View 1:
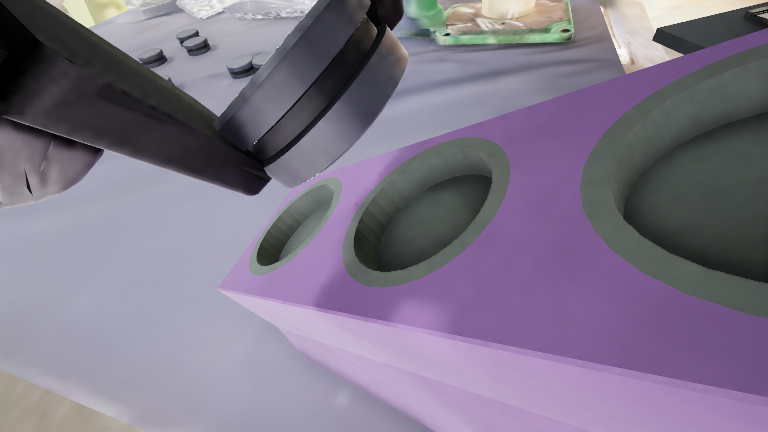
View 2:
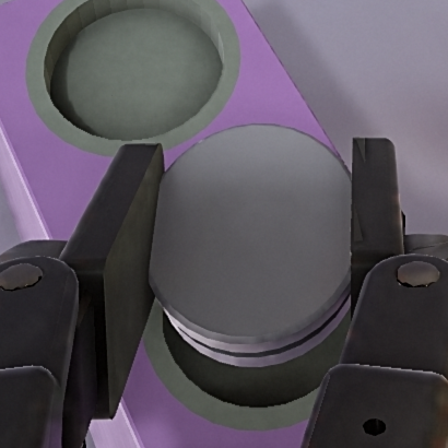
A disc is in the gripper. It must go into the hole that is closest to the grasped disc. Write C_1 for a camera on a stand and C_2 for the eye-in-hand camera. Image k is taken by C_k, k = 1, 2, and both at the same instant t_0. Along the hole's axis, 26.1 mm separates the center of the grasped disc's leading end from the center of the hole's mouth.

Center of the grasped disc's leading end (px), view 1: (342, 120)
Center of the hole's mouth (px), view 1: (415, 203)
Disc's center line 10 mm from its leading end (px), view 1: (301, 80)
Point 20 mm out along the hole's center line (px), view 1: (362, 140)
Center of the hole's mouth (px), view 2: (263, 296)
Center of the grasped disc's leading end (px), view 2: (261, 259)
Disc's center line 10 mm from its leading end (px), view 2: (256, 237)
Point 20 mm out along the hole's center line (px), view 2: (266, 259)
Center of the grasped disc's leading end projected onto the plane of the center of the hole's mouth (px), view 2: (257, 307)
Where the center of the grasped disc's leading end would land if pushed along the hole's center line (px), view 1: (416, 209)
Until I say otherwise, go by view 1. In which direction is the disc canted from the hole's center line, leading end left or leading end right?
Right
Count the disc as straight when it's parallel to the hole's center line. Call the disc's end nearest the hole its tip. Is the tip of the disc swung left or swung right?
It's swung right.
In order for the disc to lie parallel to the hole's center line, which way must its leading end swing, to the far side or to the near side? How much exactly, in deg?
1 degree to the near side
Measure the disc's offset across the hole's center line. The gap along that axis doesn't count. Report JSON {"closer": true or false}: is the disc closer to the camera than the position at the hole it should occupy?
{"closer": true}
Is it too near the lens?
Yes
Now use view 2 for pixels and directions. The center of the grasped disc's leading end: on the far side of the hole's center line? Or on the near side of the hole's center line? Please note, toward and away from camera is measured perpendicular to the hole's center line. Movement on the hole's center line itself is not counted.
Near side
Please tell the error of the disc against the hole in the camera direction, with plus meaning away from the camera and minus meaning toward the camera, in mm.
-2.1 mm
